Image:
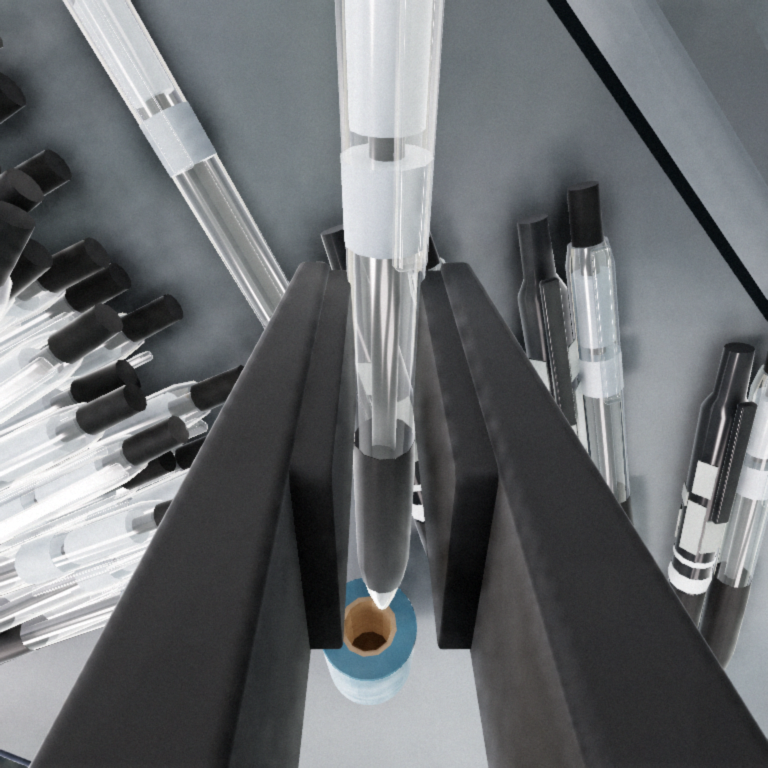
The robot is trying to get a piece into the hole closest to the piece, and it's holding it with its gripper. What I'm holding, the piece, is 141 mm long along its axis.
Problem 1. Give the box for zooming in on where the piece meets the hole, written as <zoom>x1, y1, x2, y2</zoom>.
<zoom>290, 520, 470, 700</zoom>
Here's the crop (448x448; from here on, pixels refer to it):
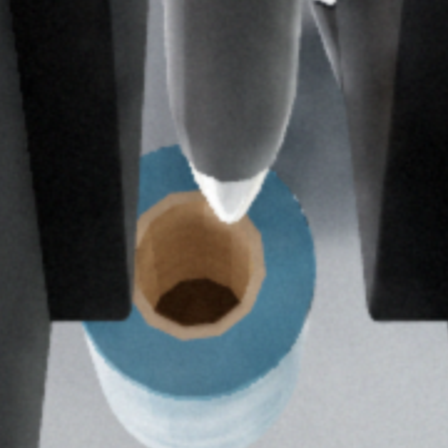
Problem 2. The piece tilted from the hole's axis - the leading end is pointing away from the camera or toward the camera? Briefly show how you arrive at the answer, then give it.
Leading end at [230, 212]
20 mm back along its center line: [231, 96]
If it were straight, that would be at [230, 134]
The difference has a component of 39.1 px away from the camera
At about 11.68 px/mm, that's 39.1 / 11.68 = 3.3 mm
Its rear end leans asin(3.3 / 20) = 9° that way, so its leading end points toward the camera
Answer: Toward
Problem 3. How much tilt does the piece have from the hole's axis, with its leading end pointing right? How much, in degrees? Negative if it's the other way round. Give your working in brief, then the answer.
Leading end at [230, 212]
20 mm back along its center line: [231, 96]
If it were straight, that would be at [230, 134]
The difference has a component of 2.1 px right
At about 11.84 px/mm, that's 2.1 / 11.84 = 0.2 mm
Its rear end leans asin(0.2 / 20) = 1° that way, so its leading end points left
Answer: -1
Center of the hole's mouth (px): [194, 262]
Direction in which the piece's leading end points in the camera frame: [-0.01, 0.77, 0.64]
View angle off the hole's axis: 16 degrees
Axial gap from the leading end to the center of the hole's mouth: 15.8 mm
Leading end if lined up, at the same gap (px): [191, 213]
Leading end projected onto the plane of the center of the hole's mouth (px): [229, 261]
